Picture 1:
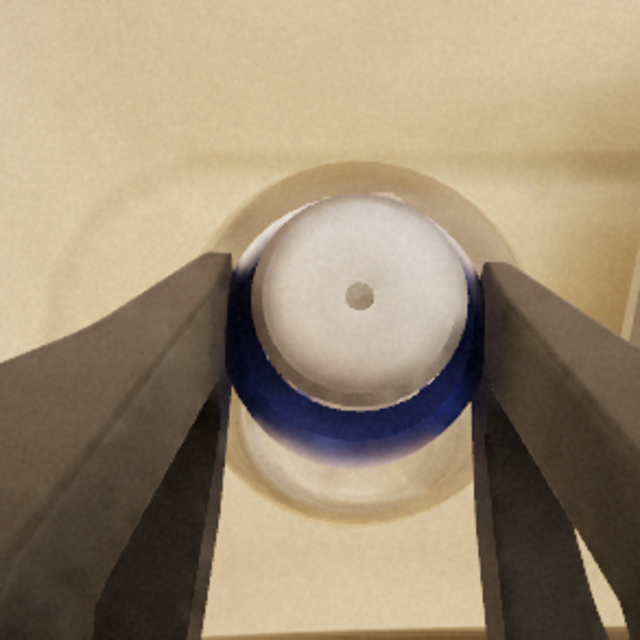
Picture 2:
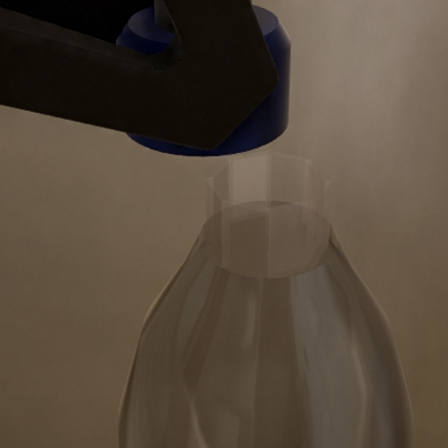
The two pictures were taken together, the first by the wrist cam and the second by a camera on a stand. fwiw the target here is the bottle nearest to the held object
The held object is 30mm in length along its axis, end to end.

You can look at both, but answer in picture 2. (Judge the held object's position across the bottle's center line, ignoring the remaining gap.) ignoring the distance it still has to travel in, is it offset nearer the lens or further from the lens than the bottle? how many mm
nearer the lens, 1.4 mm
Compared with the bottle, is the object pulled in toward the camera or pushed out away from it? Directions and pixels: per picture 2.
Pulled in
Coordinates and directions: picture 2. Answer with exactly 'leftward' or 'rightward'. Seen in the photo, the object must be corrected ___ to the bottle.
rightward
